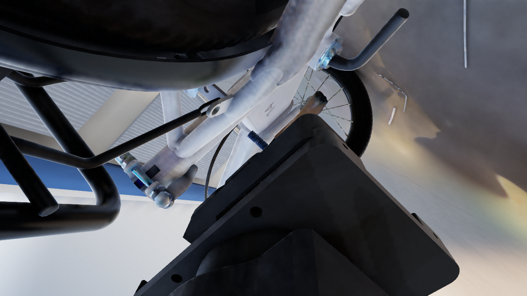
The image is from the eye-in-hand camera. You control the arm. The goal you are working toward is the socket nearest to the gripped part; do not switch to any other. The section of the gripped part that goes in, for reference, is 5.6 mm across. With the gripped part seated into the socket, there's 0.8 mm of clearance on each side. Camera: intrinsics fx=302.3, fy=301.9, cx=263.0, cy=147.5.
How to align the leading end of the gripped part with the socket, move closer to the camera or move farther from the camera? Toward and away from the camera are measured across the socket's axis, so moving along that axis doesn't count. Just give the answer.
closer

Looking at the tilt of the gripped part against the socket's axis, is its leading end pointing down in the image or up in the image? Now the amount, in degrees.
down, 1 deg

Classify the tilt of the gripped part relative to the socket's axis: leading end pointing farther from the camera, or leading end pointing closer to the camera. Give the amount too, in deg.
Unclear from this view: somewhere between 9 deg closer and 20 deg farther. A closer look or another angle would help.

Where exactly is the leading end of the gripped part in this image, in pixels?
(250, 133)

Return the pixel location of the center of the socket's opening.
(215, 110)

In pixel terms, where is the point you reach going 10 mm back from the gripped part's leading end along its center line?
(261, 143)

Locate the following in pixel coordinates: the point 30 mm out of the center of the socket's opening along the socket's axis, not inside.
(248, 141)

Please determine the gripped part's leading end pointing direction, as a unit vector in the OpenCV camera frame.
[-0.73, -0.66, 0.18]

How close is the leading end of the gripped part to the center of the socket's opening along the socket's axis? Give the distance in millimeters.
26 mm

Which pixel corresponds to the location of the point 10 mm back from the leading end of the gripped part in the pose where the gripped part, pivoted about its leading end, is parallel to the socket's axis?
(261, 143)

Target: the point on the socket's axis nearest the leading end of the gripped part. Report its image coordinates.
(243, 136)
